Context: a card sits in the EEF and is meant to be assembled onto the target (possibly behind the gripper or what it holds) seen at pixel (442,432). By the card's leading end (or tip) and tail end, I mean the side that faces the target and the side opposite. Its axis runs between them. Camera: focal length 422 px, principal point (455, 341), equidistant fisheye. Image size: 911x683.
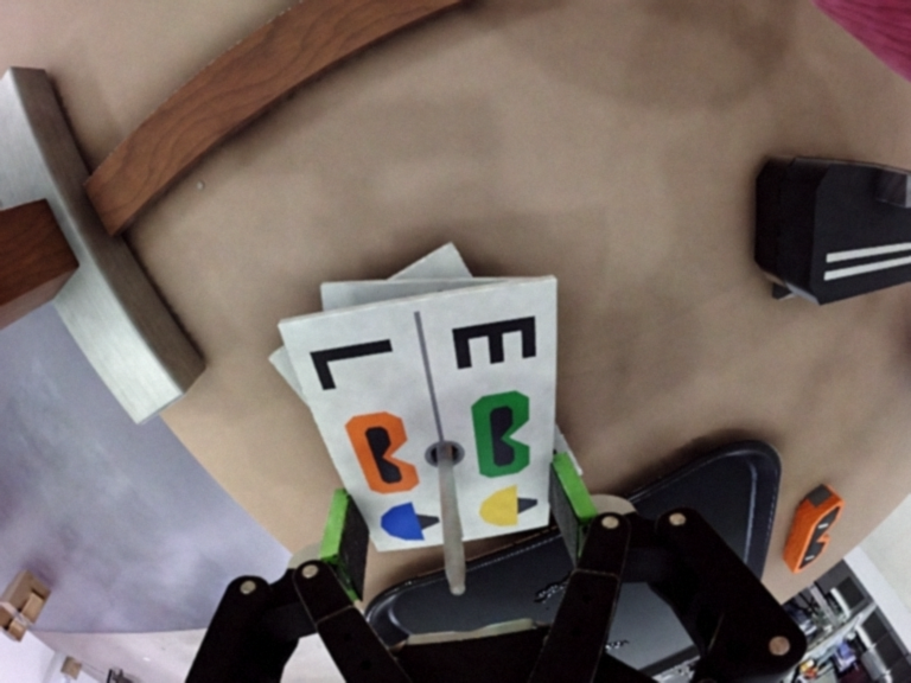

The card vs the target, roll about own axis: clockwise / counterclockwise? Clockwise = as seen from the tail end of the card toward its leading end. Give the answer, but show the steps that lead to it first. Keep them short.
Across its leading end, its midline runs from (337, 462) to (551, 428)
Matched to the target, that would run from (334, 452) to (550, 438)
So it's rolled about 8° counterclockwise
Answer: counterclockwise
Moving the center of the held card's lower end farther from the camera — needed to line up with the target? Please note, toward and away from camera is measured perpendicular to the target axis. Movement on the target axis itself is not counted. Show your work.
Leading end at (443, 447), target at (442, 432)
Gap along the axis ≈ 12.2 mm
Pushed straight on, it lands at (441, 425)
Its miss has a component of 6.7 px closer to the camera
Scale that way ≈ 2.27 px/mm
Offset = 6.7 / 2.27 = 3.0 mm
Answer: yes
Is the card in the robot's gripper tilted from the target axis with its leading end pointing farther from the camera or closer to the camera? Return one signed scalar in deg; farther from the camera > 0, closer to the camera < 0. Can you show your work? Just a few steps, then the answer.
If it were straight, the card would be seen about 39° from end-on
It's seen about 46° from end-on
Its tail end leans 46 - 39 = 7° farther from the camera, so its leading end points closer to the camera
Answer: -7
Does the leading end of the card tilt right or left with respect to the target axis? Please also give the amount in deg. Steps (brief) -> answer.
Leading end at (443, 447)
10 mm back along its center line: (446, 470)
If it were straight, that would be at (445, 468)
The difference has a component of 0.8 px right
At about 3.26 px/mm, that's 0.8 / 3.26 = 0.2 mm
Its tail end leans asin(0.2 / 10) = 1° that way, so its leading end points left
Answer: left, 1°
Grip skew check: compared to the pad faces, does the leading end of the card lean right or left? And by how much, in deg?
Hard to tell from this view: somewhere between 15° left and 14° right. I'd look again from closer, or from another side.
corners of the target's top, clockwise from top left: (318, 284), (558, 278), (527, 525), (361, 534)
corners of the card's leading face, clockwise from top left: (280, 319), (553, 274), (546, 519), (378, 545)
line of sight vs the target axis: 37°
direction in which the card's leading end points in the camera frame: [-0.11, -0.52, 0.85]
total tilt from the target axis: 7°
